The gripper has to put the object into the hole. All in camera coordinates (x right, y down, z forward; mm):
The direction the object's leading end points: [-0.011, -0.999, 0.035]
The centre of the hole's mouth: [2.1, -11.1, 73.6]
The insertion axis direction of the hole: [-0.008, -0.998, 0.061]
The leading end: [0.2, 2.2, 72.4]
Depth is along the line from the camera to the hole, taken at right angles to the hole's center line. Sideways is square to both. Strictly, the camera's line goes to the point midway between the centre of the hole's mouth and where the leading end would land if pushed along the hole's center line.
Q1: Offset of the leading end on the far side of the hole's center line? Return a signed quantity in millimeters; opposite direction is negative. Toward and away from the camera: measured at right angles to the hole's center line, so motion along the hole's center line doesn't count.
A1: 0
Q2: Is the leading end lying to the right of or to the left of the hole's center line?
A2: left
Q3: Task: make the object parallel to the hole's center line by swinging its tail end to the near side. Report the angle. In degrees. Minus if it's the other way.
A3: +1
